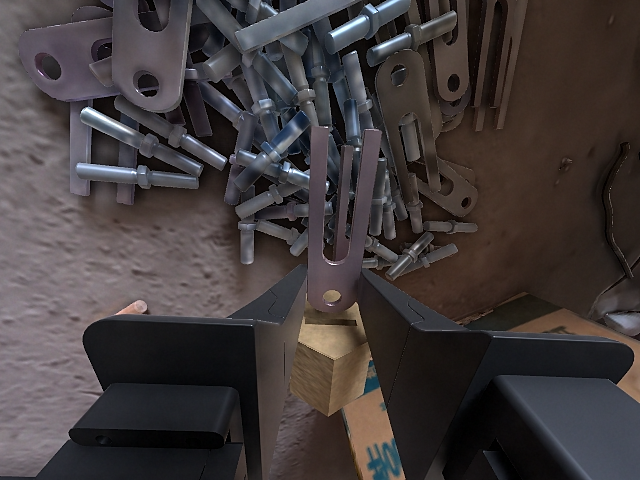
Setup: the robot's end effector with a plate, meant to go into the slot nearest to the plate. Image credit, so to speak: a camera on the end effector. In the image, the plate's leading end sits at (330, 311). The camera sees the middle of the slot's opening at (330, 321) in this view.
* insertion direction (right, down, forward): [-0.06, 0.94, 0.33]
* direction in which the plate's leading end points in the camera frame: [-0.05, 0.91, 0.40]
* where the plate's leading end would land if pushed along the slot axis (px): (329, 319)

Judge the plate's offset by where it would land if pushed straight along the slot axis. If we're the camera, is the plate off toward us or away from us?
away from us

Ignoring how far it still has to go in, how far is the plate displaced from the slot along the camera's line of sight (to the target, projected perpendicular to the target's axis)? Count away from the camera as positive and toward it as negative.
+1.9 mm

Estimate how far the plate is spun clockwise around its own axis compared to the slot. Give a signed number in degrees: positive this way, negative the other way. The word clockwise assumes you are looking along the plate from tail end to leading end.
0

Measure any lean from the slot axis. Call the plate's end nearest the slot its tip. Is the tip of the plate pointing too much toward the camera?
No

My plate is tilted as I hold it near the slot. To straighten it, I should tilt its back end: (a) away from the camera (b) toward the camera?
a
